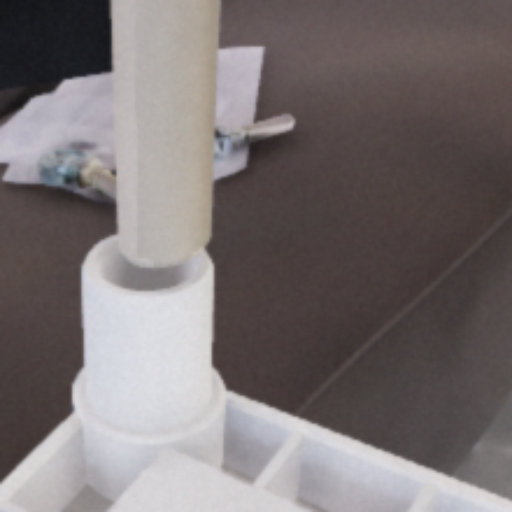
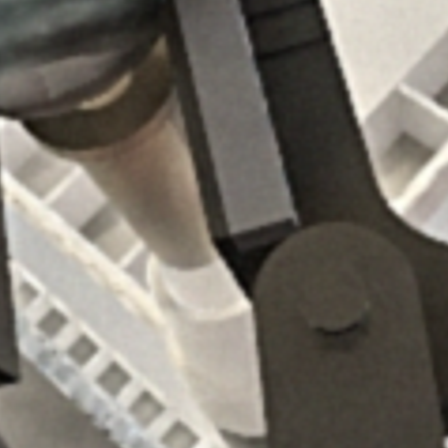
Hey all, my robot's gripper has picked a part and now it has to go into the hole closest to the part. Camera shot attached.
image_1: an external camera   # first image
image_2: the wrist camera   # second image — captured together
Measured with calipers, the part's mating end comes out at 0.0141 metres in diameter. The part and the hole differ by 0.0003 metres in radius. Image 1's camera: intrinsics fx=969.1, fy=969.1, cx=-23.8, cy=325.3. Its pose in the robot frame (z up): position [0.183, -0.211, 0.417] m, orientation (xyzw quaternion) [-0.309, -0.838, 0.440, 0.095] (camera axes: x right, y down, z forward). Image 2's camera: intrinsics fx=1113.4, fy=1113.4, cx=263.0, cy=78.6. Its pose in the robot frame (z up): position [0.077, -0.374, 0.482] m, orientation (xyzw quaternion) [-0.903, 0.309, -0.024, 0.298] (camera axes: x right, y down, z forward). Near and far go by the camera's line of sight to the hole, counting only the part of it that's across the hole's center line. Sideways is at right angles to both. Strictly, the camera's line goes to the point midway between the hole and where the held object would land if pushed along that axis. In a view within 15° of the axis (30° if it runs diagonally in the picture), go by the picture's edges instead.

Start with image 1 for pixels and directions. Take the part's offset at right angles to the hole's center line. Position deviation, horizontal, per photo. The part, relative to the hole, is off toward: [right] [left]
Right
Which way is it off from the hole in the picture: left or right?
Right
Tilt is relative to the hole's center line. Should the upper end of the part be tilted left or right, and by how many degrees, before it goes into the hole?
Right, 2 degrees
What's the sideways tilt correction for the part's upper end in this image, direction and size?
Right, 2°
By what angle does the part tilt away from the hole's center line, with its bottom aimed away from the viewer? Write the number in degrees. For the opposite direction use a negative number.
-7
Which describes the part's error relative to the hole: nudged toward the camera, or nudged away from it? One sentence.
It's nudged toward the camera.
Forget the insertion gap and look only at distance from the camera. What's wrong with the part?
Too close to the camera.
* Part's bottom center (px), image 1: (163, 255)
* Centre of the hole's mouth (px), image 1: (146, 261)
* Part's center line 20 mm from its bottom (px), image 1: (159, 126)
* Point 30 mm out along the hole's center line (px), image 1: (145, 76)
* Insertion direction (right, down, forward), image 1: [0.11, 0.80, 0.60]
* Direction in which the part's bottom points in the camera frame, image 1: [0.13, 0.86, 0.49]
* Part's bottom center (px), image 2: (195, 232)
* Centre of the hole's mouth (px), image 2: (212, 260)
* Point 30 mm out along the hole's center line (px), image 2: (169, 161)
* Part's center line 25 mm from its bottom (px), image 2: (160, 168)
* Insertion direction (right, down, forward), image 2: [0.14, 0.55, 0.82]
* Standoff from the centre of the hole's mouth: 3.0 mm
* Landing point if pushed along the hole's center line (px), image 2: (199, 241)
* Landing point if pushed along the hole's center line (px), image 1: (163, 271)
